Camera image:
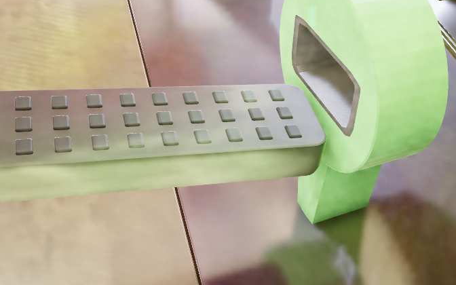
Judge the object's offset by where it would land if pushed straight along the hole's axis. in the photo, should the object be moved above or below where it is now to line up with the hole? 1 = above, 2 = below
1
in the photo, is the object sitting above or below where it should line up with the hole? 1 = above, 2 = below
2
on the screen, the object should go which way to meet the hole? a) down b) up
b
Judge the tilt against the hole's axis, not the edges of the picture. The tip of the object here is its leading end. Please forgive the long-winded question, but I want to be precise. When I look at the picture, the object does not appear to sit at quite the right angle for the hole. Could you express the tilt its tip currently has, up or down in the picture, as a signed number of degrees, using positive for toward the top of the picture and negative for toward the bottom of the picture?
-10°
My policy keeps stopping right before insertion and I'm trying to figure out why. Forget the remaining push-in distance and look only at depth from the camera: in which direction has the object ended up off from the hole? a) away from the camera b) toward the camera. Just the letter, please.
a
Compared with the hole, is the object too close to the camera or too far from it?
Too far
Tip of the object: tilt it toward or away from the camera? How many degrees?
Away, 3°
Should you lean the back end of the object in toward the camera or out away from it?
toward
